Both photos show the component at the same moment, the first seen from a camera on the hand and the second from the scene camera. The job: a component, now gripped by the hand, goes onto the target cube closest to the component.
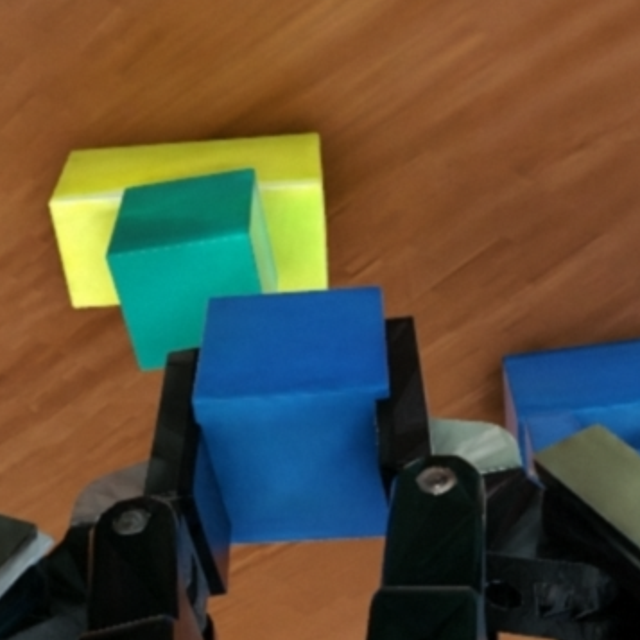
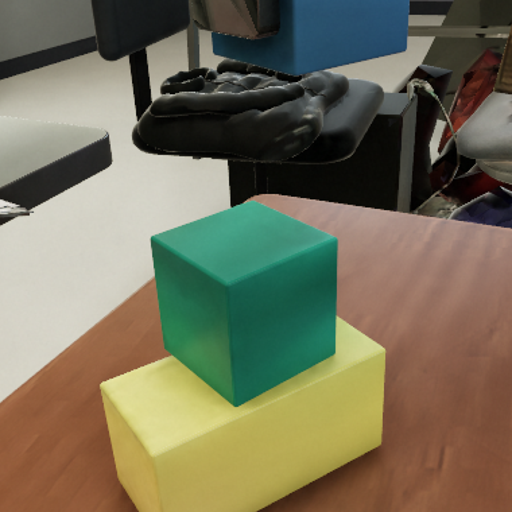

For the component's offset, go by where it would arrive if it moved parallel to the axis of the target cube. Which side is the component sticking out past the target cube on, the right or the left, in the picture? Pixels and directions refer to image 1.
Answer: right
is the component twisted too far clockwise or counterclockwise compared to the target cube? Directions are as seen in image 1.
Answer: clockwise
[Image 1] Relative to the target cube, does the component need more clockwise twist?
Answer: No.
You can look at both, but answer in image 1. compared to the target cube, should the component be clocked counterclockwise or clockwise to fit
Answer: counterclockwise
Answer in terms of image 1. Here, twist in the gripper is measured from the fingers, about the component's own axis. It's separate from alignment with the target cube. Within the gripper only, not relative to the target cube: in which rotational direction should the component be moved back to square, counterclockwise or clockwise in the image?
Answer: Counterclockwise
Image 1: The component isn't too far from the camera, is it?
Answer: No, it isn't.
